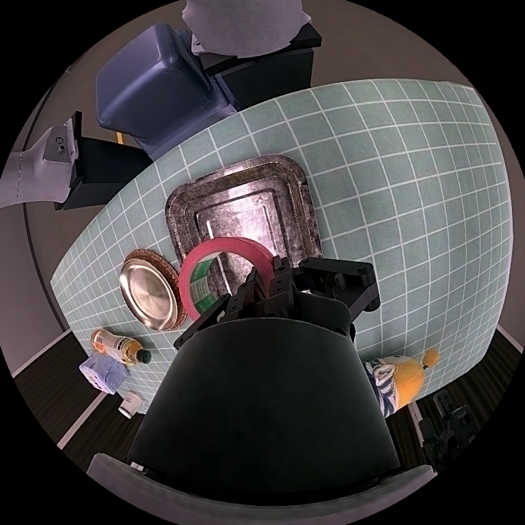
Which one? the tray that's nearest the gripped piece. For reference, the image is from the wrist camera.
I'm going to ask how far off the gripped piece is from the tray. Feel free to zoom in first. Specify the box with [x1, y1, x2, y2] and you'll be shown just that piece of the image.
[110, 110, 430, 430]
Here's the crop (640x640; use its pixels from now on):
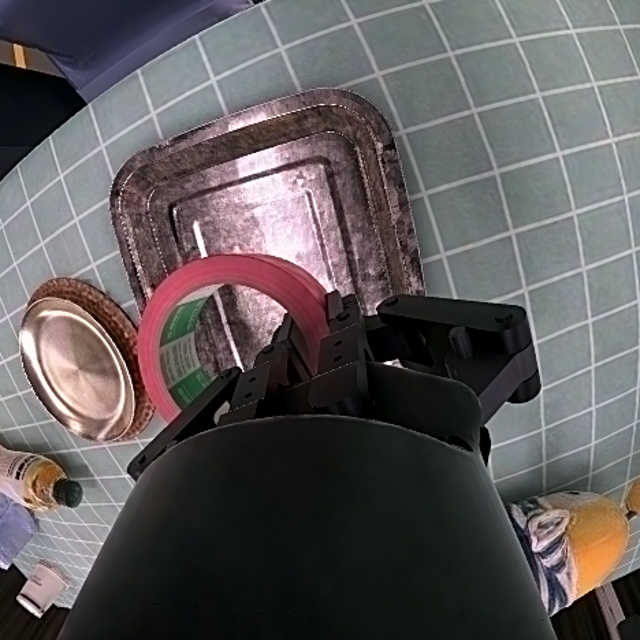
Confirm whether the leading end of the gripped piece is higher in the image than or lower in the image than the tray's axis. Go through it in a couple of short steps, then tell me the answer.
Leading end at (255, 344), tray at (274, 323)
Gap along the axis ≈ 22.6 mm
Pushed straight in, it lands at (265, 329)
Its miss has a component of 7.1 px toward the bottom of the picture
Scale that way ≈ 1.52 px/mm
Offset = 7.1 / 1.52 = 4.7 mm
=> Lower
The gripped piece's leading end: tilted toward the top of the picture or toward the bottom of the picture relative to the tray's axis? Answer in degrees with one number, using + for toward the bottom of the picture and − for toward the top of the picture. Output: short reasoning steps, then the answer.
Leading end at (255, 344)
30 mm back along its center line: (239, 358)
If it were straight, that would be at (239, 367)
The difference has a component of 8.7 px toward the top of the picture
At about 1.82 px/mm, that's 8.7 / 1.82 = 4.8 mm
Its tail end leans asin(4.8 / 30) = 9° that way, so its leading end points toward the bottom of the picture
=> 9
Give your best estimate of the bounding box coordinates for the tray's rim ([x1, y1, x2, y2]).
[112, 94, 432, 475]
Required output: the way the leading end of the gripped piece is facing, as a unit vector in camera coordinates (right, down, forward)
[0.15, -0.14, 0.98]
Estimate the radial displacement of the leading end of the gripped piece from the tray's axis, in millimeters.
7.3 mm
